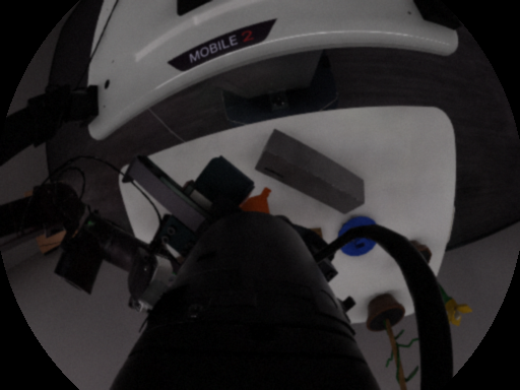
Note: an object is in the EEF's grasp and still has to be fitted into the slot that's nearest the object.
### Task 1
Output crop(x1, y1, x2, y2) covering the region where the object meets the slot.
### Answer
crop(210, 140, 320, 250)
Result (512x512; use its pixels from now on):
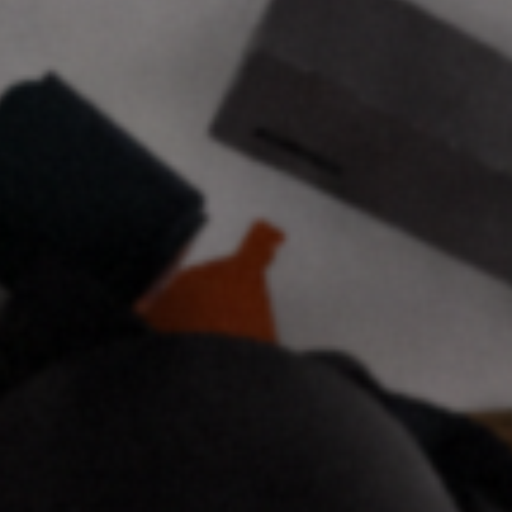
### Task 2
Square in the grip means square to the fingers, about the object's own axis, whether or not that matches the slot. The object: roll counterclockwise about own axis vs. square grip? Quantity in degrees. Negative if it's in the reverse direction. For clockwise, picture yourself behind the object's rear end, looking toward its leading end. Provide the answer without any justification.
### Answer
12
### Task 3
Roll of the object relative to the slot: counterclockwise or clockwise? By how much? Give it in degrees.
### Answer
counterclockwise, 5°
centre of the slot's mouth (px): [298, 151]
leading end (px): [271, 228]
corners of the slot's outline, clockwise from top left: [257, 126], [343, 168], [337, 175], [252, 134]
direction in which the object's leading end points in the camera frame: [0.45, -0.71, 0.54]
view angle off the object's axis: 55°
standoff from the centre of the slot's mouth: 22.9 mm
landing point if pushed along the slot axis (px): [296, 154]
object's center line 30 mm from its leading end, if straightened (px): [232, 339]
